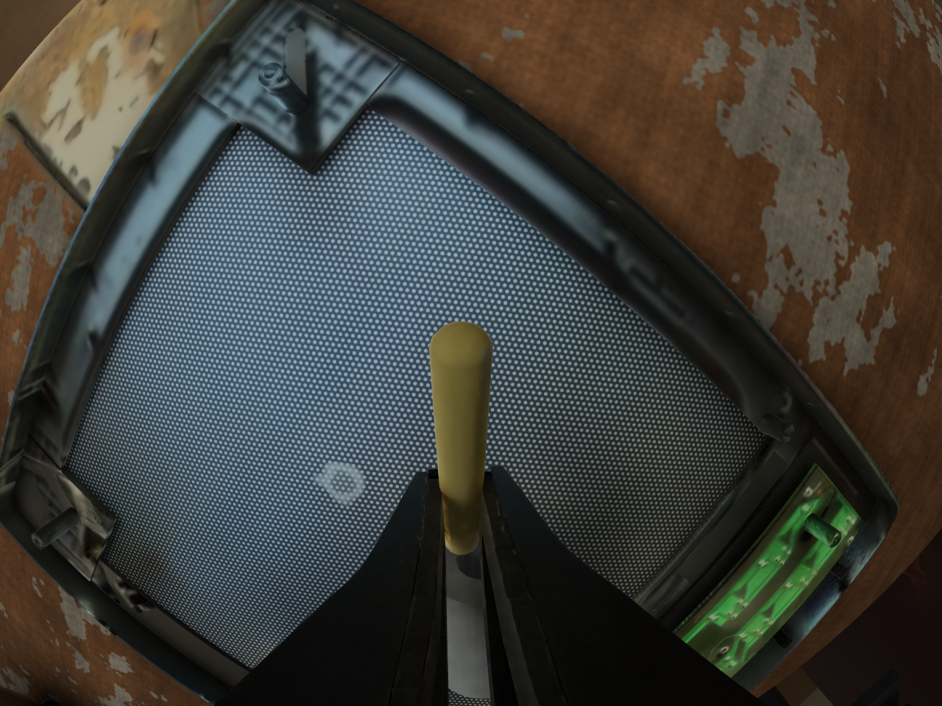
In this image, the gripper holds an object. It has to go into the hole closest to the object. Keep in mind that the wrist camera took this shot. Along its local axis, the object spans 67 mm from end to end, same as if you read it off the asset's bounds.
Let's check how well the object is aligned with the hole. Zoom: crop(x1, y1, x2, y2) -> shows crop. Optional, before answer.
crop(360, 400, 550, 590)
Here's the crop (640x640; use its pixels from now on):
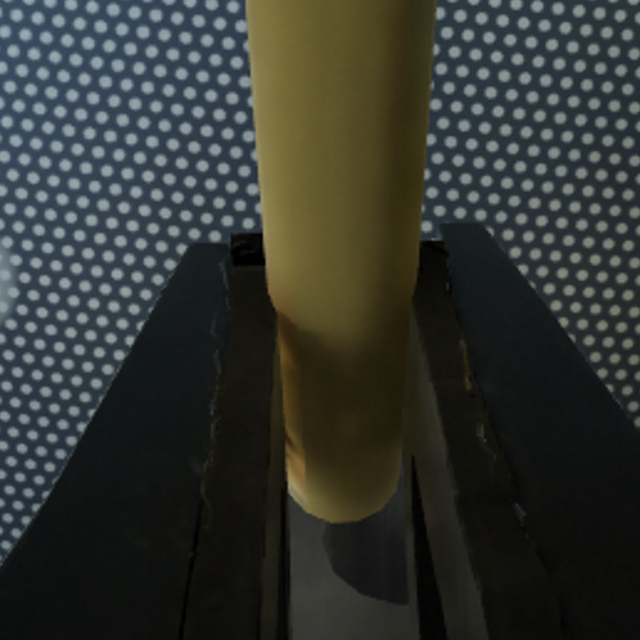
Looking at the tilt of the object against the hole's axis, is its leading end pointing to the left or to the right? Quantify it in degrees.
Left, 1°
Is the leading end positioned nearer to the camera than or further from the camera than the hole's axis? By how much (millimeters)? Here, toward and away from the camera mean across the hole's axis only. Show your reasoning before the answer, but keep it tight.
Leading end at (342, 480), hole at (411, 537)
Gap along the axis ≈ 5.9 mm
Pushed straight in, it lands at (344, 536)
Its miss has a component of 1.7 px further from the camera
Scale that way ≈ 9.88 px/mm
Offset = 1.7 / 9.88 = 0.2 mm
=> Further, 0.2 mm
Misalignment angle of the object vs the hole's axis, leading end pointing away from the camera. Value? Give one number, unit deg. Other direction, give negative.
24
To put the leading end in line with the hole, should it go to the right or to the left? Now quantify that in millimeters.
Right, 4.8 mm
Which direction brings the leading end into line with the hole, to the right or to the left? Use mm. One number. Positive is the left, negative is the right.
-4.8
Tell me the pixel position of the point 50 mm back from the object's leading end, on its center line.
(340, 62)
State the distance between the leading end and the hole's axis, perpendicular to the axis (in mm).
4.8 mm
